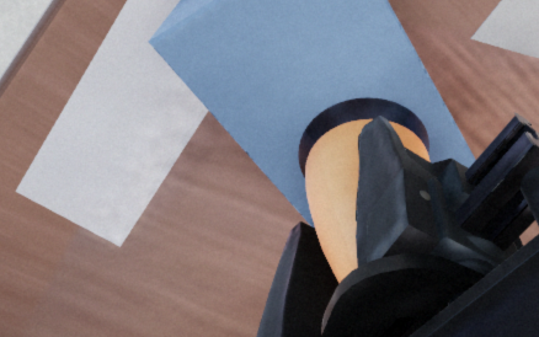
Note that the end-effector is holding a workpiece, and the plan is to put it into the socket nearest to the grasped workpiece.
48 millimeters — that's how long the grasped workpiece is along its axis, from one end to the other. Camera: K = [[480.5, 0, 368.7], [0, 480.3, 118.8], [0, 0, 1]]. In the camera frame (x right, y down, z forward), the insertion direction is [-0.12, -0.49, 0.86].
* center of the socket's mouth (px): (364, 154)
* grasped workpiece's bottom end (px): (367, 168)
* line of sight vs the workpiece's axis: 37°
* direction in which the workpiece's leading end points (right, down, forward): [-0.10, -0.51, 0.86]
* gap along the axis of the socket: 2.0 mm
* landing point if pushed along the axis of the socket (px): (366, 165)

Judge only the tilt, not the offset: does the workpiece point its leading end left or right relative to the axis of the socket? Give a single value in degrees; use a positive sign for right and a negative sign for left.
1

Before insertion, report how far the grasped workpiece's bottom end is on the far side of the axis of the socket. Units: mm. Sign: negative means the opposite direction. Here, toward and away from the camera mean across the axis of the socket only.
3.7

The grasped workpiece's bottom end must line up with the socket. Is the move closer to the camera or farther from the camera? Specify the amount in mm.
3.7 mm closer
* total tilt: 1°
